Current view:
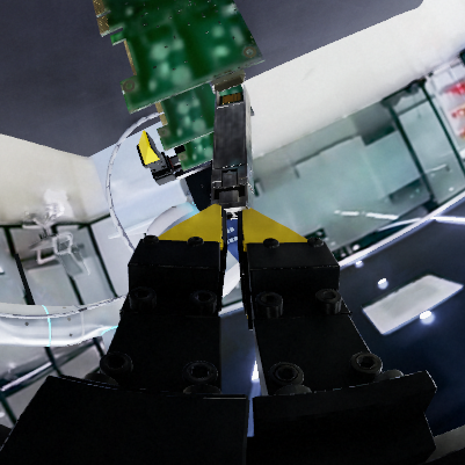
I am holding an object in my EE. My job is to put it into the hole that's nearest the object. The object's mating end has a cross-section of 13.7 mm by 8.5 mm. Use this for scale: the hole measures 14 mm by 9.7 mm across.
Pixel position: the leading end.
(232, 92)
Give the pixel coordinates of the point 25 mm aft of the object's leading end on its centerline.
(232, 139)
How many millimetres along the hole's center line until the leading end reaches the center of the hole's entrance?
4.3 mm
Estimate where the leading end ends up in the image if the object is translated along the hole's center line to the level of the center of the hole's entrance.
(229, 84)
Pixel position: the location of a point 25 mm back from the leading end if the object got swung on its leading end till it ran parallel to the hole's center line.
(255, 143)
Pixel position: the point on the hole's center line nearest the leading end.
(232, 92)
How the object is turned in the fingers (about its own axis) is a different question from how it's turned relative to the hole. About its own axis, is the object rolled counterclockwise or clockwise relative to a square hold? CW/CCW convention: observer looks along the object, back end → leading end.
counterclockwise
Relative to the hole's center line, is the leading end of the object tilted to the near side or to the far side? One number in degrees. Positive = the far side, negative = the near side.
+24
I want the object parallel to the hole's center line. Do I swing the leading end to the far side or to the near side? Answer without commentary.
near side
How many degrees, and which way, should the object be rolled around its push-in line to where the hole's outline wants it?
12° clockwise.
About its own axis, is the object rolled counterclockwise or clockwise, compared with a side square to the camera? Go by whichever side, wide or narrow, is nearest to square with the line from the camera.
counterclockwise
